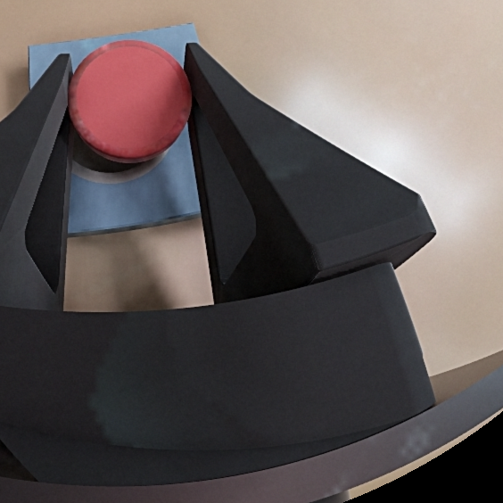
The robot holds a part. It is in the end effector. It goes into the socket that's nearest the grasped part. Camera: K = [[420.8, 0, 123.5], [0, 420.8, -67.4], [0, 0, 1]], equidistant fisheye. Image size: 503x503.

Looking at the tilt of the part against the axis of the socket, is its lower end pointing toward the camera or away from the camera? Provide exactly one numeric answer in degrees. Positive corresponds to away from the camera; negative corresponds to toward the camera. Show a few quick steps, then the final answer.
If it were straight, the part would be seen about 22° from end-on
It's seen about 10° from end-on
Its tail end leans 22 - 10 = 12° toward the camera, so its lower end points away from the camera
=> 12

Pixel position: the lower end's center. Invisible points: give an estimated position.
(129, 108)

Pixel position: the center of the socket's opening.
(110, 121)

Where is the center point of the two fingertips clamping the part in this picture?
(128, 65)

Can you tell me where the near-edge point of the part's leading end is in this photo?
(136, 162)

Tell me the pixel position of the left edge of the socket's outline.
(56, 126)

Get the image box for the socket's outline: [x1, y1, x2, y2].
[56, 74, 164, 172]

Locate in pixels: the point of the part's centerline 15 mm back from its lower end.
(129, 98)

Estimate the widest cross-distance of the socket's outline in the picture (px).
108 px

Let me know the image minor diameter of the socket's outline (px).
98 px

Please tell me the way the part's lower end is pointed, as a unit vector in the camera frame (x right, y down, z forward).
[0.01, 0.55, 0.83]

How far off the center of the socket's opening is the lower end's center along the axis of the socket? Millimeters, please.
12.1 mm

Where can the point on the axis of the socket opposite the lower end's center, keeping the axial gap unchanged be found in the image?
(107, 107)

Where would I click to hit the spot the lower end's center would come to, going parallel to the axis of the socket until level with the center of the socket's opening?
(130, 122)
